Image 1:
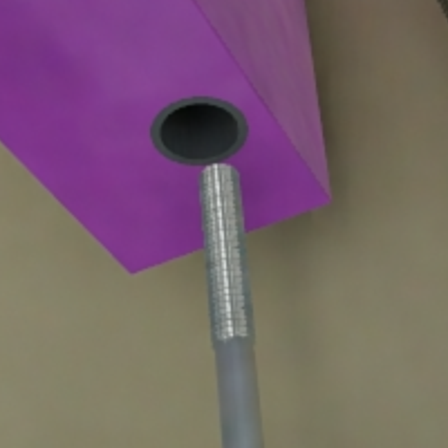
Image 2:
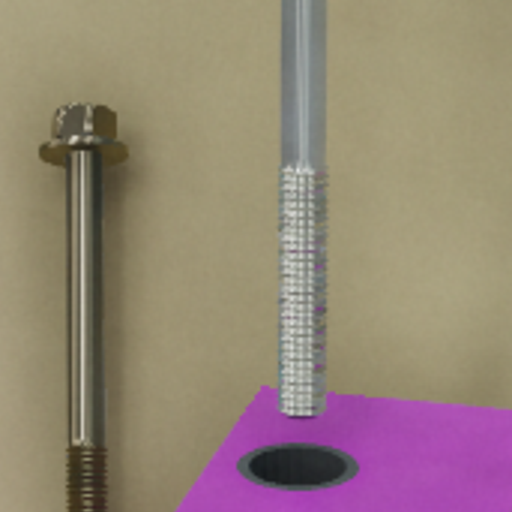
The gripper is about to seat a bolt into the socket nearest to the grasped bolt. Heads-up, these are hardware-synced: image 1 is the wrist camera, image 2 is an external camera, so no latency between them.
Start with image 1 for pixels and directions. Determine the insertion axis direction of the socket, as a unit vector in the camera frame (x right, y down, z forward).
[-0.04, -0.82, 0.56]

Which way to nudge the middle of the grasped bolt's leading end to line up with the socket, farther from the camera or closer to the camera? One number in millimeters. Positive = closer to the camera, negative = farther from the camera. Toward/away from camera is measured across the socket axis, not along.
3

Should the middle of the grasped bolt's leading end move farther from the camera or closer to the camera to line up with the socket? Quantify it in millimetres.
Closer, 3 mm

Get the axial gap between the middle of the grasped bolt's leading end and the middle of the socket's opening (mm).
4 mm

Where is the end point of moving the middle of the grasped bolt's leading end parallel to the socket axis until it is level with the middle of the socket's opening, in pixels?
[216, 148]

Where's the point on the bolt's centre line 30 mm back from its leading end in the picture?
[238, 392]

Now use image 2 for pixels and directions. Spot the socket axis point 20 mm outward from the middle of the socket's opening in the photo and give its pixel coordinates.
[300, 263]

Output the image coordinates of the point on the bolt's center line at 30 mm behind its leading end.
[303, 104]

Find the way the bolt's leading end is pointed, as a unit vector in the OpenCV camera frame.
[0.00, 0.96, 0.30]

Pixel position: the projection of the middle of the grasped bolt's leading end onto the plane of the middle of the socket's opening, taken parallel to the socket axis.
[301, 451]

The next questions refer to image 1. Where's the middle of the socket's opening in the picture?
[199, 132]

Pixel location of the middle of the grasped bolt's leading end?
[218, 173]

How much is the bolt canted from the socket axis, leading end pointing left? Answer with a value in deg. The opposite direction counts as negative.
1

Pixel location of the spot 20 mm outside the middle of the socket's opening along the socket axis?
[207, 267]

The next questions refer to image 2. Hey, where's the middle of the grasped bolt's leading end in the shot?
[301, 414]

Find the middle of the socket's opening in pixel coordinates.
[297, 466]

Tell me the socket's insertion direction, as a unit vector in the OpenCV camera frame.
[-0.01, 0.95, 0.32]

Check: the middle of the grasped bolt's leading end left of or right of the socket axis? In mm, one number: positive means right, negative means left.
0
